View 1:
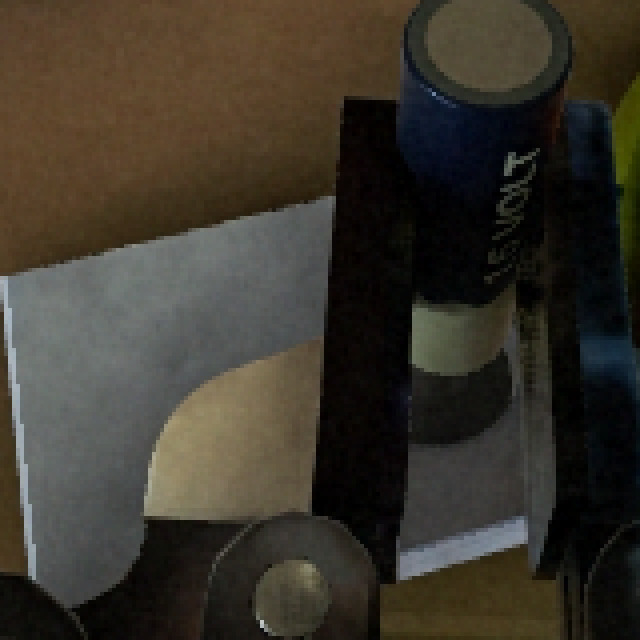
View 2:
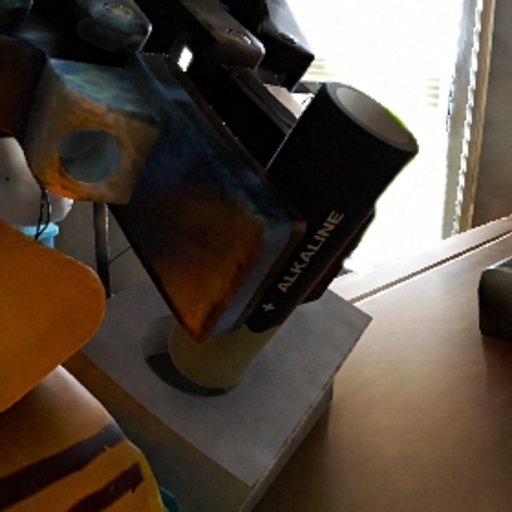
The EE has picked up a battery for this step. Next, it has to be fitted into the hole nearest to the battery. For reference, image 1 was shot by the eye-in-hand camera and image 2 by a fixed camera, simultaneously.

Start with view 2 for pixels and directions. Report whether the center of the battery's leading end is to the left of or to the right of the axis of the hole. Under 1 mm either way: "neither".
Right
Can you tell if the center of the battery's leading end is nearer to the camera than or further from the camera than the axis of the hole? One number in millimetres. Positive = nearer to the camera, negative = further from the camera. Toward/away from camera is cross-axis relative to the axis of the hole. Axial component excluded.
2.9
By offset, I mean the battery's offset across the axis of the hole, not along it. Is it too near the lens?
Yes
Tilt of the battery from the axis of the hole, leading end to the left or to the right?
Left
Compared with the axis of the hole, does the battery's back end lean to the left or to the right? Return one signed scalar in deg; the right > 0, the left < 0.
7
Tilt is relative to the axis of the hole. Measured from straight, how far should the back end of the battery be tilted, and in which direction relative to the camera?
6°, away from the camera
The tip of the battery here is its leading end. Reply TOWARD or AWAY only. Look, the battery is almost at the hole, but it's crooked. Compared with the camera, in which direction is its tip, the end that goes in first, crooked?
AWAY
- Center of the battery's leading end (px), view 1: [447, 321]
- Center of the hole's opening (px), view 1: [435, 356]
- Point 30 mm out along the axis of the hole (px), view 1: [447, 267]
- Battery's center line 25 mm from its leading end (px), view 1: [464, 204]
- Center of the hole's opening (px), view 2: [194, 352]
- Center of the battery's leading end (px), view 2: [203, 357]
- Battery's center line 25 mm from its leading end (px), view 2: [269, 259]
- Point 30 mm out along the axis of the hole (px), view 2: [253, 213]
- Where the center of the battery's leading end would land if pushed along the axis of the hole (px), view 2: [199, 367]
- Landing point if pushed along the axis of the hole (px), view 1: [446, 328]
